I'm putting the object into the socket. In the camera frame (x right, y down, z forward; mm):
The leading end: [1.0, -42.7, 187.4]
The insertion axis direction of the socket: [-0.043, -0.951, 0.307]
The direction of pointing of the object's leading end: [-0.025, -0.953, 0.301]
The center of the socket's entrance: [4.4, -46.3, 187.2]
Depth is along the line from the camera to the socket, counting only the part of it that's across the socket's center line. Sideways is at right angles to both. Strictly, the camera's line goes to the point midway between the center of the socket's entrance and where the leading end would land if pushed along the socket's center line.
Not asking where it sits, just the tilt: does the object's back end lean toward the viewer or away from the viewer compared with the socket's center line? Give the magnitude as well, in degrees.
0 degrees

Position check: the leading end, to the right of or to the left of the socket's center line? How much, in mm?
3.6 mm left

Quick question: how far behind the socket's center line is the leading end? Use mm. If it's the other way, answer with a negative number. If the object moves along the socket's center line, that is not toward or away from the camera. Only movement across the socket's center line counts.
+1.1

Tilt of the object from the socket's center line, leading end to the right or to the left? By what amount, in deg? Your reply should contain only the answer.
1 degree right
